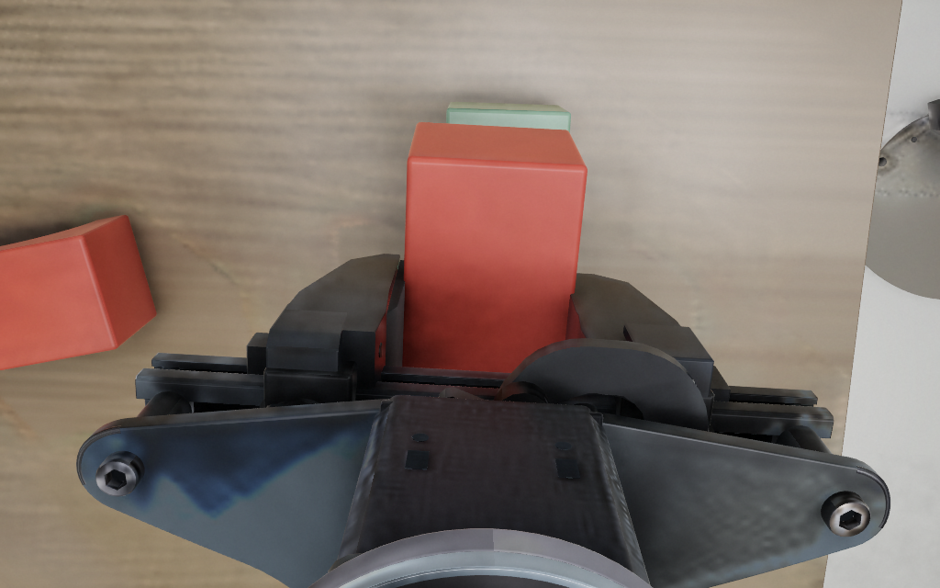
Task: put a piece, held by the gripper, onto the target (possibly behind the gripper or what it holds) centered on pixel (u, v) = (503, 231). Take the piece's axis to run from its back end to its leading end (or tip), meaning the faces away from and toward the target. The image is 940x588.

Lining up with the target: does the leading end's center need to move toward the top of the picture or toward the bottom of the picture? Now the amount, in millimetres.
0.4 mm up

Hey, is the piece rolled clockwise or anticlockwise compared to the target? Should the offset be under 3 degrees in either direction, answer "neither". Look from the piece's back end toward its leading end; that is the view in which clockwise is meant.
neither

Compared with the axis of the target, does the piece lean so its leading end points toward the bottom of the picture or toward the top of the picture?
Up

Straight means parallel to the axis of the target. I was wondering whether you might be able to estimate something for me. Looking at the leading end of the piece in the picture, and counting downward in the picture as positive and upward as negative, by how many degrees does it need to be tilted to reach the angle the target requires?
+7°

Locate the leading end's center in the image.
(483, 269)

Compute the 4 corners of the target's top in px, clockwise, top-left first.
(445, 106), (573, 110), (558, 348), (439, 344)

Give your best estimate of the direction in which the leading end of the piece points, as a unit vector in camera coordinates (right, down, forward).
[0.00, -0.38, 0.93]

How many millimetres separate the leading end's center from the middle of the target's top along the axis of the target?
Hard to tell from nearly end-on: probably 27 to 51 mm. A side view would settle it.

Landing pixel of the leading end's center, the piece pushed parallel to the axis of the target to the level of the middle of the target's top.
(482, 233)
